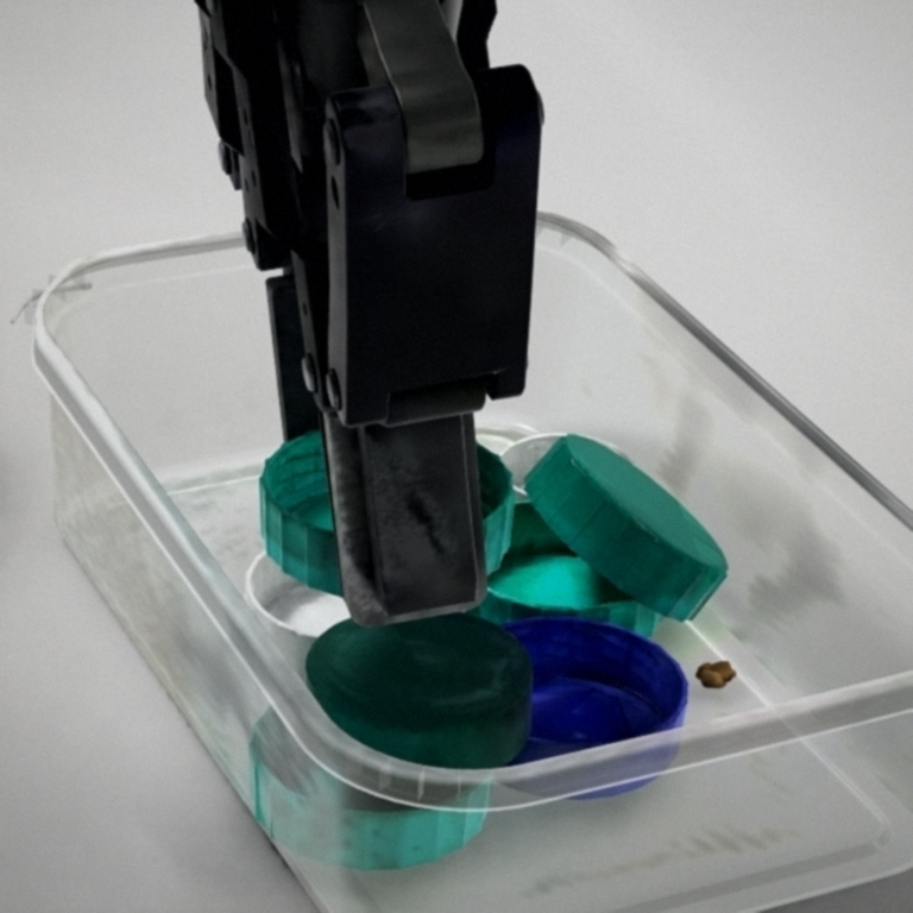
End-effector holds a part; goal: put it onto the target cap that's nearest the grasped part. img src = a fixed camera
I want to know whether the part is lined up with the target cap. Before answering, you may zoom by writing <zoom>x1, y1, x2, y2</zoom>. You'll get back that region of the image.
<zoom>190, 360, 720, 890</zoom>
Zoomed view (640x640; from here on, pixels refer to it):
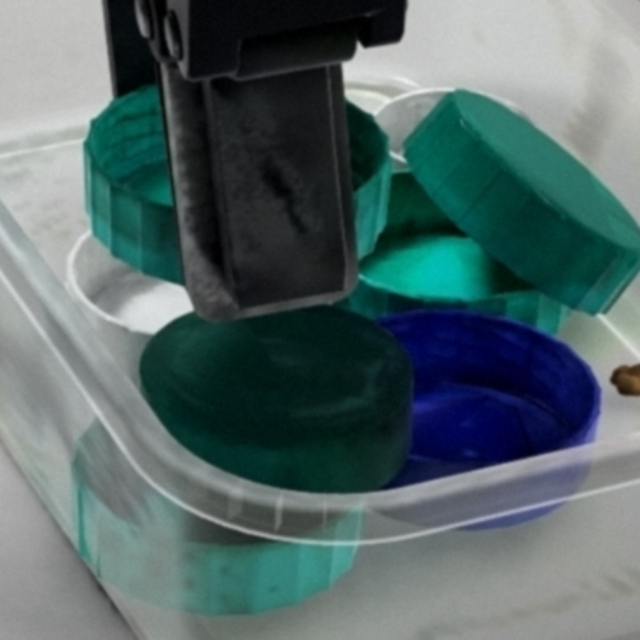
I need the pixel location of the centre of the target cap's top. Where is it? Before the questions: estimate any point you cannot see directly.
(276, 367)
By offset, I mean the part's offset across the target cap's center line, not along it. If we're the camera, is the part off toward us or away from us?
toward us
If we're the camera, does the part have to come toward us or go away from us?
away from us
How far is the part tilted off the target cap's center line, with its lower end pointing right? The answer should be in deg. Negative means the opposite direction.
0
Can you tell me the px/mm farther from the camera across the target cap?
4.0
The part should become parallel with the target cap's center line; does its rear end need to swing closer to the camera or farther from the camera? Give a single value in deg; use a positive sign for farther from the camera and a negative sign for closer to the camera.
-1
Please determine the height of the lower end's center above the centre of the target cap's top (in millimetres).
23.2
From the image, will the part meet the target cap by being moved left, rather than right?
No
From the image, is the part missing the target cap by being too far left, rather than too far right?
Yes
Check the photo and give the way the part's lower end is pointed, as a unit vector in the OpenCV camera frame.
[-0.05, 0.88, 0.47]
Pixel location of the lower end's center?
(235, 222)
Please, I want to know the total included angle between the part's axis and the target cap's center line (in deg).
1
